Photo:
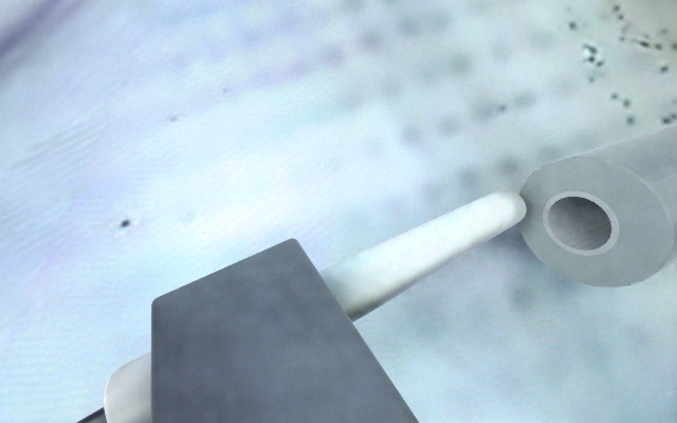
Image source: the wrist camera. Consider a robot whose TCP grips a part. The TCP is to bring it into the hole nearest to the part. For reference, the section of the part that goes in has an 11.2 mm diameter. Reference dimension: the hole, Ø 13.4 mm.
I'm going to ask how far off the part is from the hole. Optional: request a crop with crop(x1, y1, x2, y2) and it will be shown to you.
crop(370, 70, 640, 340)
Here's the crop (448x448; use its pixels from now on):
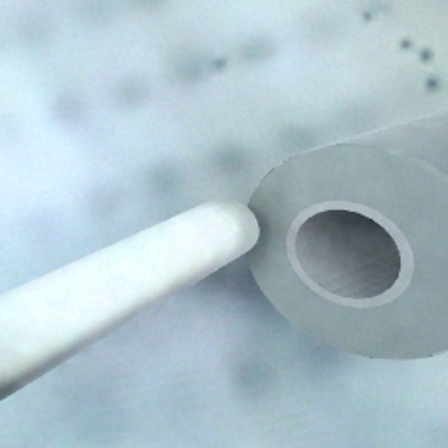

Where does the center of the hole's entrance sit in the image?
(343, 254)

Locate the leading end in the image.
(233, 222)

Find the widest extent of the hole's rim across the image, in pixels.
111 px

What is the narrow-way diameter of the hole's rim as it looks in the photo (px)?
84 px

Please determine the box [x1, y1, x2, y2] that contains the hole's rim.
[294, 209, 401, 299]

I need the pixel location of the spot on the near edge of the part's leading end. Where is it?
(258, 211)

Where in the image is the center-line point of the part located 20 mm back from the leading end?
(146, 269)

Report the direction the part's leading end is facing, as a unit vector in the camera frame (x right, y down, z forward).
[0.87, -0.37, 0.33]

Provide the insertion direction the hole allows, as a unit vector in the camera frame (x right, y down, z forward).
[0.92, -0.26, 0.30]

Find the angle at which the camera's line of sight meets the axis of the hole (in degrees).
36 deg

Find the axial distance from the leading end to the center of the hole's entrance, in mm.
4.1 mm

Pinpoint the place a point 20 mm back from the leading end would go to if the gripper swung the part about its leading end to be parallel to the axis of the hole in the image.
(138, 255)

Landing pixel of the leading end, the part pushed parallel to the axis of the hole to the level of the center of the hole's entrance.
(251, 216)

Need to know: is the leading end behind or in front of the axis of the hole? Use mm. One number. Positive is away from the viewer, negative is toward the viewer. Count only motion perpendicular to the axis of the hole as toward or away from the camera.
10.2

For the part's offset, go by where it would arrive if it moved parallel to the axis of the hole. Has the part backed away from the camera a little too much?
Yes

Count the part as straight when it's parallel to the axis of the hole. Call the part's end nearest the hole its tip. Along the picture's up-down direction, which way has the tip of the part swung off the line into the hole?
Upward

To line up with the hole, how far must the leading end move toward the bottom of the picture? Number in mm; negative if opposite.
10.2
